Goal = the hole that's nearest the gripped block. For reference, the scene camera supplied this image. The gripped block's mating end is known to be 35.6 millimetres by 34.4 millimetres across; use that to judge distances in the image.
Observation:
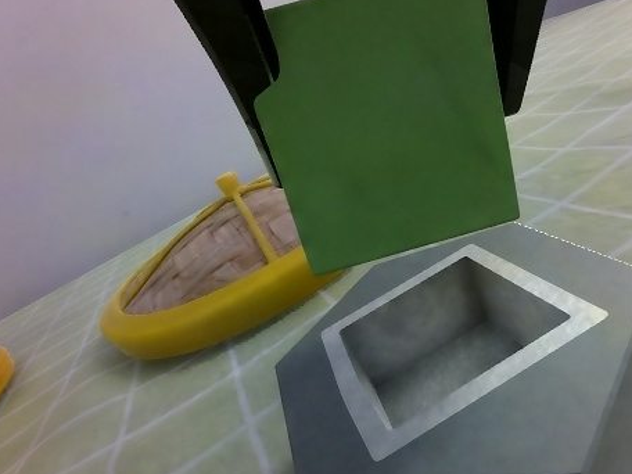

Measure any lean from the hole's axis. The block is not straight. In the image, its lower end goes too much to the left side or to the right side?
left
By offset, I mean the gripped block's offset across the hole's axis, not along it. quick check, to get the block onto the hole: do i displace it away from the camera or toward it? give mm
toward the camera, 8.6 mm
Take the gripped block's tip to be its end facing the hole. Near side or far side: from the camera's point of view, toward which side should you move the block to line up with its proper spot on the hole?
Near side
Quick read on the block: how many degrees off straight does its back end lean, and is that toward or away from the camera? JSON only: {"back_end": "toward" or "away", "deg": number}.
{"back_end": "away", "deg": 8}
